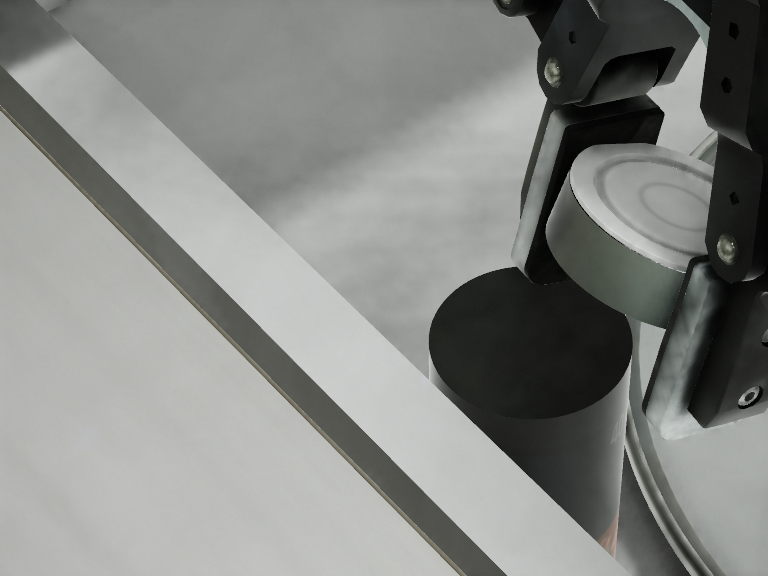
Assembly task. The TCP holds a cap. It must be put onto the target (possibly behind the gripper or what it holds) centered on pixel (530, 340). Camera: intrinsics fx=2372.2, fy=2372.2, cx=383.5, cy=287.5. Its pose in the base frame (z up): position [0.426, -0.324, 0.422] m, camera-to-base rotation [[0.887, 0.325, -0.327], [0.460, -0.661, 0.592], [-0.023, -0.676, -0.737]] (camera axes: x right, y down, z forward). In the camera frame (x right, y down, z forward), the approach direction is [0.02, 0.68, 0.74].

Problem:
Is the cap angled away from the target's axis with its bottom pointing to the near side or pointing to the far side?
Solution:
Near side

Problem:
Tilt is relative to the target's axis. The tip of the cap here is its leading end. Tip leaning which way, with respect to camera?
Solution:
Toward the camera.

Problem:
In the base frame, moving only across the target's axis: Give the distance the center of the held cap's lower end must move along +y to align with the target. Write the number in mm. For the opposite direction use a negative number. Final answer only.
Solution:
6.1

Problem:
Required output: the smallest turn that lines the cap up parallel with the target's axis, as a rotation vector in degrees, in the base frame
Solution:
[21, -11, 0]

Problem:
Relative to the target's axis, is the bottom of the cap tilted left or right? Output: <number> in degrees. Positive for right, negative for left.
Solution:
-18

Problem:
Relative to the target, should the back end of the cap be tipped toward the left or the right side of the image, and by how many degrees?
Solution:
Toward the left side, 18 degrees

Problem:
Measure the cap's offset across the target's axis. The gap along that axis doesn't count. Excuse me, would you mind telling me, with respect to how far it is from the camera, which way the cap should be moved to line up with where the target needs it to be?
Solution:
Farther from the camera

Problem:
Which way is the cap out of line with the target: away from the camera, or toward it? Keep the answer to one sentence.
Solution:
It is out of line toward the camera.

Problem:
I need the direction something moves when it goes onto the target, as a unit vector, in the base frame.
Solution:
[0.00, 0.00, -1.00]

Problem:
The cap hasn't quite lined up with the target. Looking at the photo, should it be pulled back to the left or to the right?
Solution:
It should be pulled back to the left.

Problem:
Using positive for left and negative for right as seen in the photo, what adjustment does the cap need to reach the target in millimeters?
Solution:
+21.7 mm
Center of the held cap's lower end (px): (651, 264)
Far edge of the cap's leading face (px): (643, 205)
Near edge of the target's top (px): (524, 419)
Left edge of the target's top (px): (428, 334)
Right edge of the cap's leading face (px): (756, 299)
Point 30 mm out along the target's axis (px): (534, 234)
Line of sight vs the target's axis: 41°
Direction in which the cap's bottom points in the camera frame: [-0.31, 0.79, 0.53]
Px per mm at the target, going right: 5.1

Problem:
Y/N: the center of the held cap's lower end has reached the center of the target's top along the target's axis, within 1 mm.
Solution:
No
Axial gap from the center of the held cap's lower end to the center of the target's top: 39.9 mm
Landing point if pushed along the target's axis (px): (638, 406)
